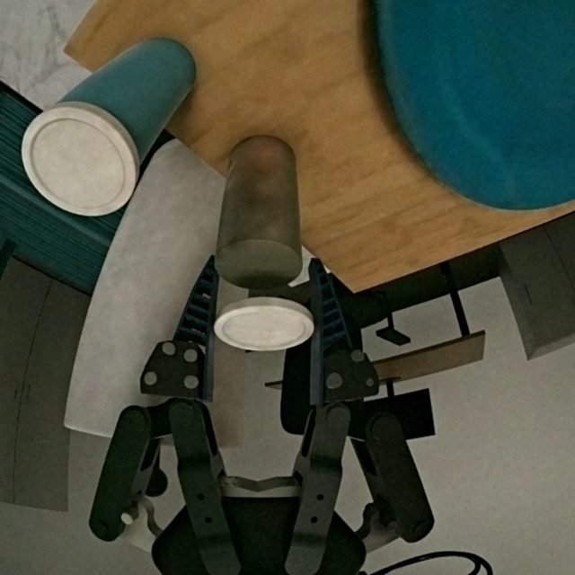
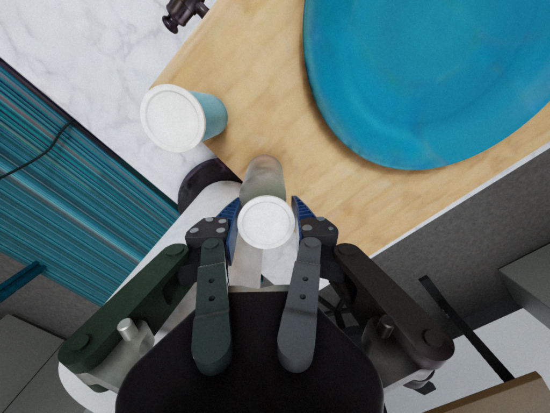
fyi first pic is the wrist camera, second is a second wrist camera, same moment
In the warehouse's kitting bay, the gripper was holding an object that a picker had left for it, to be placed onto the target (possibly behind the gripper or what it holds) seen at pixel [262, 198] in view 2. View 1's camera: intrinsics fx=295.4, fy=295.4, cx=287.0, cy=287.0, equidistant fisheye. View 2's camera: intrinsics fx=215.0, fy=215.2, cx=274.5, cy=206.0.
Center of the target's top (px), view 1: (258, 268)
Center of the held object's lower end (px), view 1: (264, 322)
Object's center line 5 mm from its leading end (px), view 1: (264, 332)
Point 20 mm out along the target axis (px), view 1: (257, 309)
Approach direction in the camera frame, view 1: [-0.03, -0.86, 0.50]
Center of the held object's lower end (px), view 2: (266, 221)
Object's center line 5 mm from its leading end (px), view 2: (266, 224)
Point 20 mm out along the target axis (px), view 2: (262, 208)
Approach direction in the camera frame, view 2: [-0.02, -0.43, 0.90]
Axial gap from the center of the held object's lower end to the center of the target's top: 20.8 mm
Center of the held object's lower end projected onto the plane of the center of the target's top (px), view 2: (266, 209)
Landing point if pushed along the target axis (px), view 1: (264, 280)
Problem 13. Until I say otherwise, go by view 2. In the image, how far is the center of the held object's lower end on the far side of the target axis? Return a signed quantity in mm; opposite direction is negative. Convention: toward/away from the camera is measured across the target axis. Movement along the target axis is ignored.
10.0
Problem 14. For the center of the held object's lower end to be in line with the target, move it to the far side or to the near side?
Near side
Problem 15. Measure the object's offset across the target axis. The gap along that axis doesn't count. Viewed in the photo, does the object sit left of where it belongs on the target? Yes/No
No
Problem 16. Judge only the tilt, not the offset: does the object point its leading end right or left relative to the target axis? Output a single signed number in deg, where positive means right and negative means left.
1
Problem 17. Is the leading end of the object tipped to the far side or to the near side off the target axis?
Far side
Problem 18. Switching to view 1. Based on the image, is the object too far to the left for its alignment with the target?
No
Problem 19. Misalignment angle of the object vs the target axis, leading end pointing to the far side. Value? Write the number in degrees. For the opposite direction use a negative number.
4
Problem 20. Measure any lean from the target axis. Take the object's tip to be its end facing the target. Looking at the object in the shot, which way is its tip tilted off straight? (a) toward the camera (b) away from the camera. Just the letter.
b
